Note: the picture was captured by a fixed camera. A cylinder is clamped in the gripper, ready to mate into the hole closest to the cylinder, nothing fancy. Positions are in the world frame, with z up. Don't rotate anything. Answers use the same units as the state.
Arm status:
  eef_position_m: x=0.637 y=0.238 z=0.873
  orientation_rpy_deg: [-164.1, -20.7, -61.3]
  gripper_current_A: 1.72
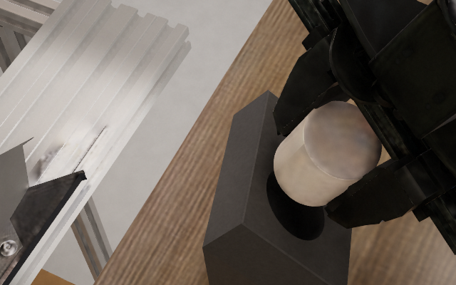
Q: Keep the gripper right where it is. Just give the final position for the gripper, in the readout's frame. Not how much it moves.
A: x=0.637 y=0.238 z=0.873
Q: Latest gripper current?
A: 1.72 A
